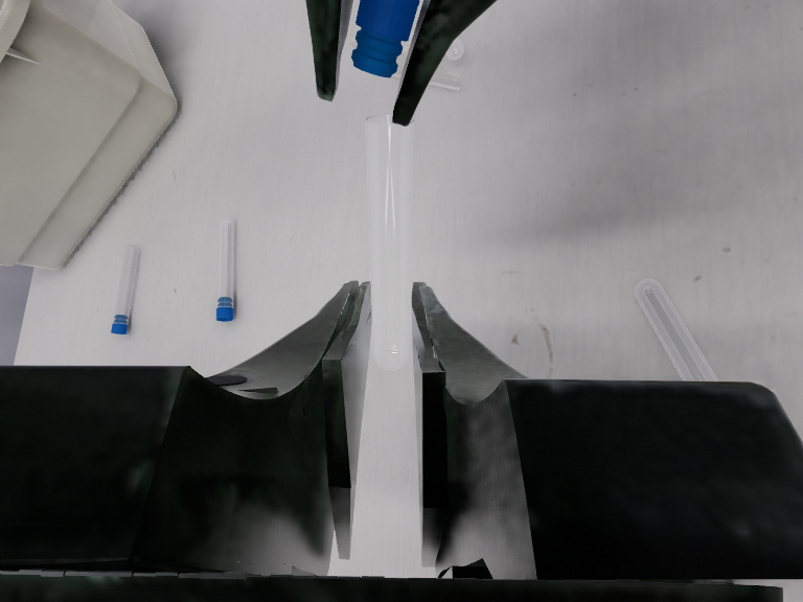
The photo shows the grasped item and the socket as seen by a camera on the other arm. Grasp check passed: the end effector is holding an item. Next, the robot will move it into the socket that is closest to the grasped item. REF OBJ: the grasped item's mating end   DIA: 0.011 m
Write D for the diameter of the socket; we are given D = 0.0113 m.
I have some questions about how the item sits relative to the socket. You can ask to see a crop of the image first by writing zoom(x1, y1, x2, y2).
zoom(230, 0, 440, 210)
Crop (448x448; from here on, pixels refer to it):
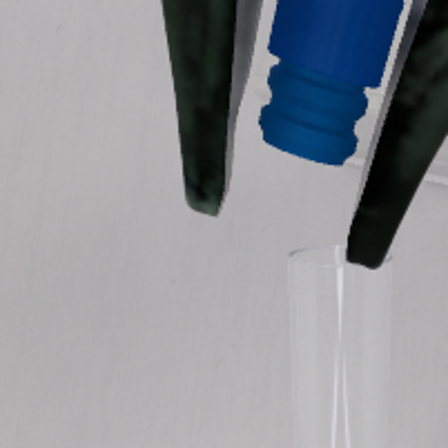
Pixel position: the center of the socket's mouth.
[339, 254]
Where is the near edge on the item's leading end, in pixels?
[302, 159]
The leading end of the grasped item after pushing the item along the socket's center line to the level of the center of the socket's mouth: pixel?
[305, 252]
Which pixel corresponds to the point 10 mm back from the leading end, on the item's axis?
[327, 52]
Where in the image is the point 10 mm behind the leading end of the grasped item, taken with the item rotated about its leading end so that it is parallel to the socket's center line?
[301, 47]
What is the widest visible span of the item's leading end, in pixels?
101 px
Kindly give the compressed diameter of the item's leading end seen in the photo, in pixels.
14 px
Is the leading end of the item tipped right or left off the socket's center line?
left
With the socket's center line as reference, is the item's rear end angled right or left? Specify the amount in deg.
right, 16.4°
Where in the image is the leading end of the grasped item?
[303, 151]
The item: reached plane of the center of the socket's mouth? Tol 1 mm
no
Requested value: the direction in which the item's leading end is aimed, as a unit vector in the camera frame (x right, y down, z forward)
[-0.29, 0.81, 0.51]
